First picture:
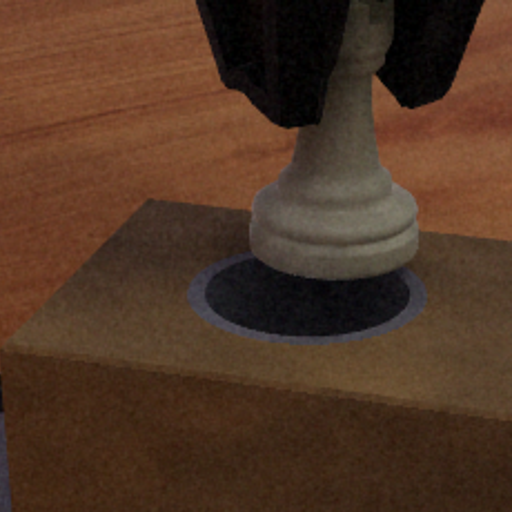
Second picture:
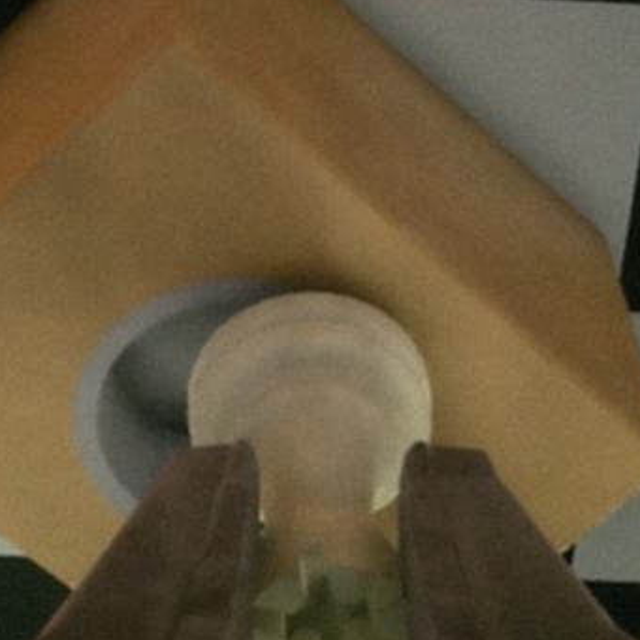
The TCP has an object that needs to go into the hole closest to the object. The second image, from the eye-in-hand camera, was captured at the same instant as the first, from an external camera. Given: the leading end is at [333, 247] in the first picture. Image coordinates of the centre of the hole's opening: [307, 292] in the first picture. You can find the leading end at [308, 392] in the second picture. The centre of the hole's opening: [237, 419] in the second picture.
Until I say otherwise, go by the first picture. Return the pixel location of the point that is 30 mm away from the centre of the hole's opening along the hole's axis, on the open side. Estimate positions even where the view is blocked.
[309, 6]

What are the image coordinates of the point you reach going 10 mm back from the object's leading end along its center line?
[335, 157]

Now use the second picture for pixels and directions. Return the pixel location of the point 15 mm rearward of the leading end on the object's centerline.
[318, 516]

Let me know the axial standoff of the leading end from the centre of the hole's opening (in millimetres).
2.5

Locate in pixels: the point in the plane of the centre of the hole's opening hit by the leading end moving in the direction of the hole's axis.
[307, 374]

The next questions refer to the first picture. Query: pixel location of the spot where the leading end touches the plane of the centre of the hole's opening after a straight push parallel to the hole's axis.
[333, 269]

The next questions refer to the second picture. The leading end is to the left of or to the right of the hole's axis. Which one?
Right

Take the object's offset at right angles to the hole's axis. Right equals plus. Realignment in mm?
-5.5 mm

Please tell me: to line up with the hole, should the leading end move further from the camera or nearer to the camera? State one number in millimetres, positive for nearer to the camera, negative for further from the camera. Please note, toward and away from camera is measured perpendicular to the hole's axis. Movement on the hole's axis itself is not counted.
-3.9

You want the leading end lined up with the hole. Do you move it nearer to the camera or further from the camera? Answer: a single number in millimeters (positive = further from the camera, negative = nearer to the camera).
3.9

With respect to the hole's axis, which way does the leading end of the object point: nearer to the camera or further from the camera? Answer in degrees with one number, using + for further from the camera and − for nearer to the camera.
0

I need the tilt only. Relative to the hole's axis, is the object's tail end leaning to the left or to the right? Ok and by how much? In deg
0°

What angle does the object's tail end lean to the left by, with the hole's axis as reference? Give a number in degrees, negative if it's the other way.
0

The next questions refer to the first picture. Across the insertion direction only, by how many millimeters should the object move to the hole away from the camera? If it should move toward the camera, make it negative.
-6.1 mm

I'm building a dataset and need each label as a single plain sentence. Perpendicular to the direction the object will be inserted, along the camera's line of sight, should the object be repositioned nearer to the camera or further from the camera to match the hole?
It should be repositioned nearer to the camera.
